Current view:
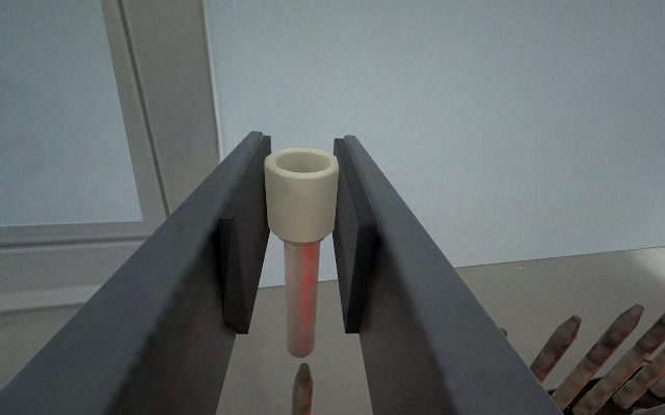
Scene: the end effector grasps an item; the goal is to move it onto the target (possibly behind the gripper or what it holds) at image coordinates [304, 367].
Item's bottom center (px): (300, 344)
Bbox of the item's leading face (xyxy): [286, 332, 314, 357]
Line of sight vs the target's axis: 32 degrees
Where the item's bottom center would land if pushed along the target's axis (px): (300, 347)
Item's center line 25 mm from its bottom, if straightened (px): (303, 303)

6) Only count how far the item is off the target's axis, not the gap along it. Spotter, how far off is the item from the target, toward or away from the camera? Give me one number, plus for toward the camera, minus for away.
-9.1 mm

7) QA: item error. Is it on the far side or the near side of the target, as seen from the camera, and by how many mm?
Far side, 9.1 mm

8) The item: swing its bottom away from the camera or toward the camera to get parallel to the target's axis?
Toward

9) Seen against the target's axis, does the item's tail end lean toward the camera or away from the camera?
Toward

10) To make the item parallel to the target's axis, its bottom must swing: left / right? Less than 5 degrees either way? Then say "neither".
neither
